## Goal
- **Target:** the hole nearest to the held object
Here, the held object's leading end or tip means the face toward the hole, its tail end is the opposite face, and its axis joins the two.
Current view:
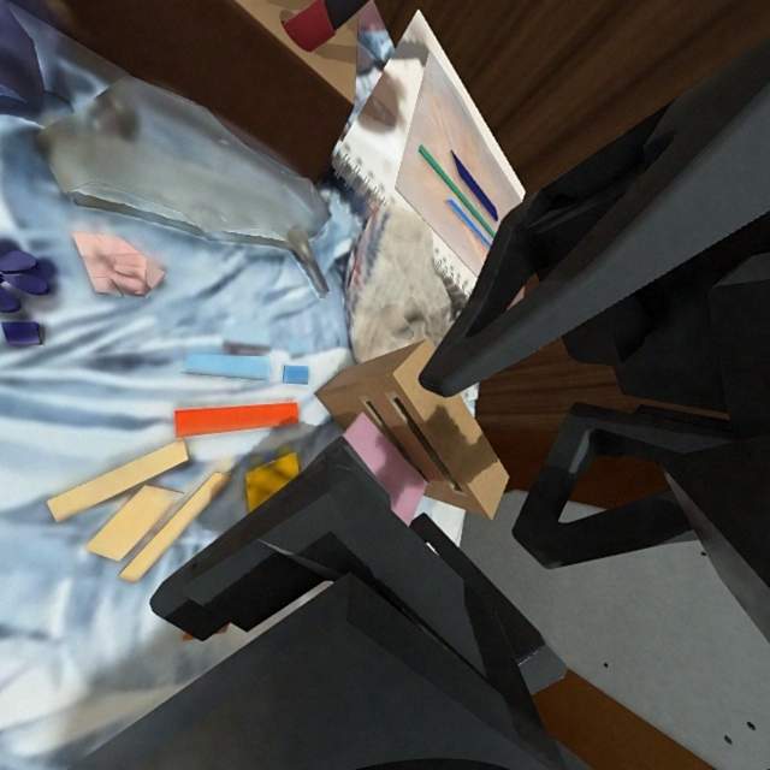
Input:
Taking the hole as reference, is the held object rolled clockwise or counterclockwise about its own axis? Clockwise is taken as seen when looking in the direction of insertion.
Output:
counterclockwise

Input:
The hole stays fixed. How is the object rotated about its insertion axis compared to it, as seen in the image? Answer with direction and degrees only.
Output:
counterclockwise 6 degrees

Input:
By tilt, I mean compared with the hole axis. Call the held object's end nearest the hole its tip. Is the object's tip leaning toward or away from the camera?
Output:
It's leaning away from the camera.

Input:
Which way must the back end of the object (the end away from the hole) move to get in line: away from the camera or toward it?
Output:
Away from the camera

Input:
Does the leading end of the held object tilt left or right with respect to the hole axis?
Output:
left

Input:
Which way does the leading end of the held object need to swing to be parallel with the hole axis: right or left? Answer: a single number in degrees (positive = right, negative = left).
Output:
6

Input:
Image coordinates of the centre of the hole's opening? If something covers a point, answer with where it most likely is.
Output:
[398, 444]

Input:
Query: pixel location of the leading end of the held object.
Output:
[395, 449]

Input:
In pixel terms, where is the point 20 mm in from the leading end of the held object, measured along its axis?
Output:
[380, 474]

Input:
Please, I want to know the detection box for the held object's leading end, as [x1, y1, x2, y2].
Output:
[359, 412, 427, 481]

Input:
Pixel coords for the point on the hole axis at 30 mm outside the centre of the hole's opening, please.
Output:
[369, 481]

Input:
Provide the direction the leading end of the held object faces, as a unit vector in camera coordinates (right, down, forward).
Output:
[0.48, -0.62, 0.61]

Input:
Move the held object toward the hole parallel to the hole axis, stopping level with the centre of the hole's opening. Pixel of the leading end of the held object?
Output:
[397, 445]

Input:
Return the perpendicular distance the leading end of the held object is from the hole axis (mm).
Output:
2 mm
